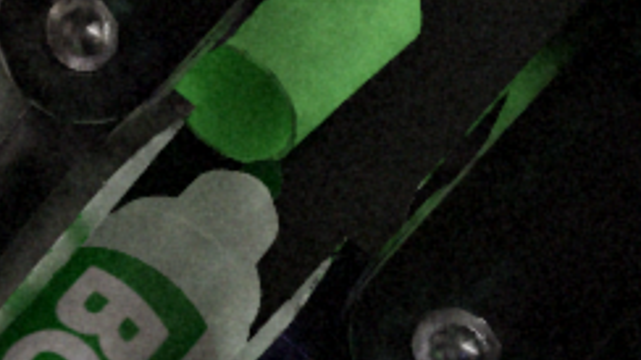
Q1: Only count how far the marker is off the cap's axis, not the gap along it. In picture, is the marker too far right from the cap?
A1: Yes
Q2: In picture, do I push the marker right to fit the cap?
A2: No
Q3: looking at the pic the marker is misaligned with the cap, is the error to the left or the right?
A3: to the right
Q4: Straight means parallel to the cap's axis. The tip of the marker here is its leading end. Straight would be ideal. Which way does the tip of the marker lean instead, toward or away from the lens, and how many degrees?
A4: Away from the lens, 10°
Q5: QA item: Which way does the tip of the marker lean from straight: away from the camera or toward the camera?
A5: The tip leans 10° away from the camera.
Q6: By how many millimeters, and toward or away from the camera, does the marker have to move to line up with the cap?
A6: 3.6 mm away from the camera.
